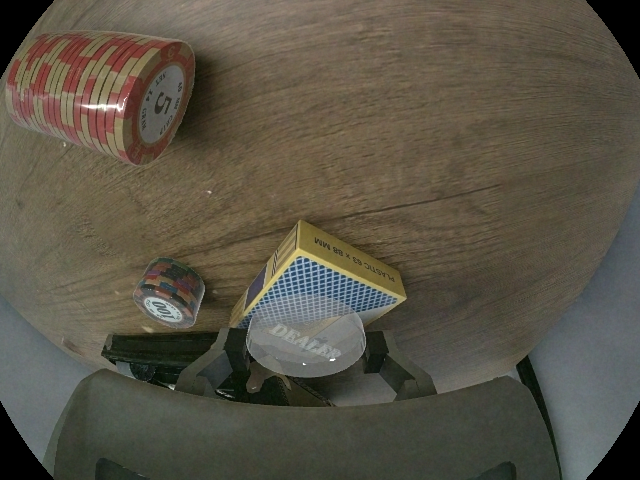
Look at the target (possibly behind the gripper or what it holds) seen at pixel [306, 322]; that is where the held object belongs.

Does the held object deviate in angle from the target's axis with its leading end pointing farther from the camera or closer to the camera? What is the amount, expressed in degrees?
Farther, 11°
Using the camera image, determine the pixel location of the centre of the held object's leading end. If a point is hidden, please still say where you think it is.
(306,334)
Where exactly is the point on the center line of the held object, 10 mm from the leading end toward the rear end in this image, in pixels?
(306,350)
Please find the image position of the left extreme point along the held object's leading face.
(250,332)
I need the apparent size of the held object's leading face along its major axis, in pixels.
113 px
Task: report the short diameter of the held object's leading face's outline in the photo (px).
70 px
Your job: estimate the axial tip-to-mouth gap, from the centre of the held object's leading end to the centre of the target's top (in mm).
8 mm
